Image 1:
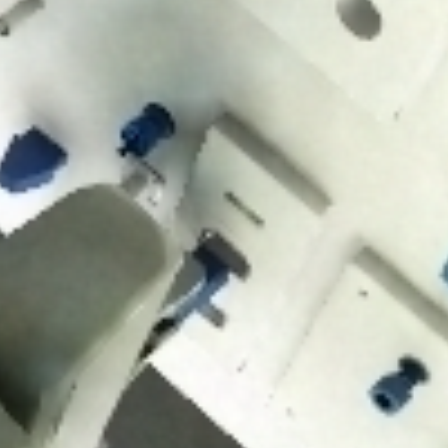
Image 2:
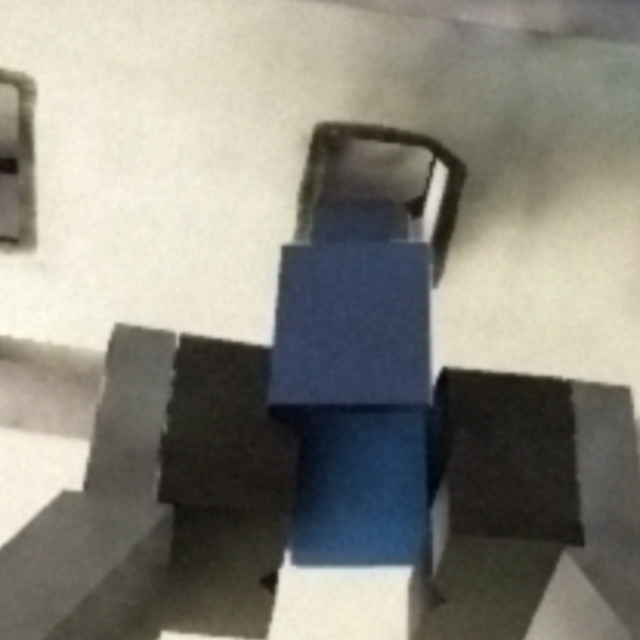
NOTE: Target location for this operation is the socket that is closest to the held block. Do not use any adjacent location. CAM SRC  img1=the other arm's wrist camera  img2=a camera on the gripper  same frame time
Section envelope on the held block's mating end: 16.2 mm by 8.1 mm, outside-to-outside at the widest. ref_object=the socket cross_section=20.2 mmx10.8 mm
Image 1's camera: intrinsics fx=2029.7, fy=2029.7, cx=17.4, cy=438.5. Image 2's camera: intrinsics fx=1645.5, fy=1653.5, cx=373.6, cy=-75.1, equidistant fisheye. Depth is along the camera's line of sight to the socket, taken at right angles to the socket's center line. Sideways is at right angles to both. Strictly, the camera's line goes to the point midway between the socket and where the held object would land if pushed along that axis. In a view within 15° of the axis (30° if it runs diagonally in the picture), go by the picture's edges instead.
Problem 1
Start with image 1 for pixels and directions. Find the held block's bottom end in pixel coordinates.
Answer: (213, 263)
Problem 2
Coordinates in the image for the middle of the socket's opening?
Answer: (225, 253)
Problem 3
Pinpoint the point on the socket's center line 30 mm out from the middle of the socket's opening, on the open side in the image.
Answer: (171, 302)
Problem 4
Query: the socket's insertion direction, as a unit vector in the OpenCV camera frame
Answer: [0.68, -0.61, 0.41]
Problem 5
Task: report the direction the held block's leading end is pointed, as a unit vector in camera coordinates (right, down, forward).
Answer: [0.71, -0.56, 0.42]
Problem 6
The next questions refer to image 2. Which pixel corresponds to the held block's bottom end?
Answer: (365, 267)
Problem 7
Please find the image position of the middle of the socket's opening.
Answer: (375, 221)
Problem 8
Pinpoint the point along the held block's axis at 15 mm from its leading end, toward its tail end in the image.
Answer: (361, 400)
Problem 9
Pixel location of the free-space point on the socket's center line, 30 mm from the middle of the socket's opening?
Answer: (358, 505)
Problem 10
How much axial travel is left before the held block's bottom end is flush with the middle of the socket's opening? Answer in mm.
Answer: 6.0 mm
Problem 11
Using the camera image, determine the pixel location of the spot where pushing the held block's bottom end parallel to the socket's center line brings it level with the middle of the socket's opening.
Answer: (368, 216)
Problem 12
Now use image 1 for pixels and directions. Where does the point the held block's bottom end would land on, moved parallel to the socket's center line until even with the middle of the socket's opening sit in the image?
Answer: (223, 253)
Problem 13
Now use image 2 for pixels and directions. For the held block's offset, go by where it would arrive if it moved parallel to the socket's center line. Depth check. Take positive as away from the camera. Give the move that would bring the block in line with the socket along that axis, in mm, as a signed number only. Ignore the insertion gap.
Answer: +0.6
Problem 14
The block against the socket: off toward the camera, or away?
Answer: toward the camera
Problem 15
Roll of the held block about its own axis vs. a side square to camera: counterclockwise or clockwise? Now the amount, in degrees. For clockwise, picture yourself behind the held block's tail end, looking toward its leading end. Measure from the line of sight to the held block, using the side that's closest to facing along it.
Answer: 4° counterclockwise
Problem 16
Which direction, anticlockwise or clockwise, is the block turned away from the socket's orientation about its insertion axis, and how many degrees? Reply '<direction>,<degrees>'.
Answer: anticlockwise,11
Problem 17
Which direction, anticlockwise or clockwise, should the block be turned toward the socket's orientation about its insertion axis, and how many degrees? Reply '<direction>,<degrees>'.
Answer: clockwise,11
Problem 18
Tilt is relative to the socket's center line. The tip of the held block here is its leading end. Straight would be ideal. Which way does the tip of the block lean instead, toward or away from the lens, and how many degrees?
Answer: Away from the lens, 3°
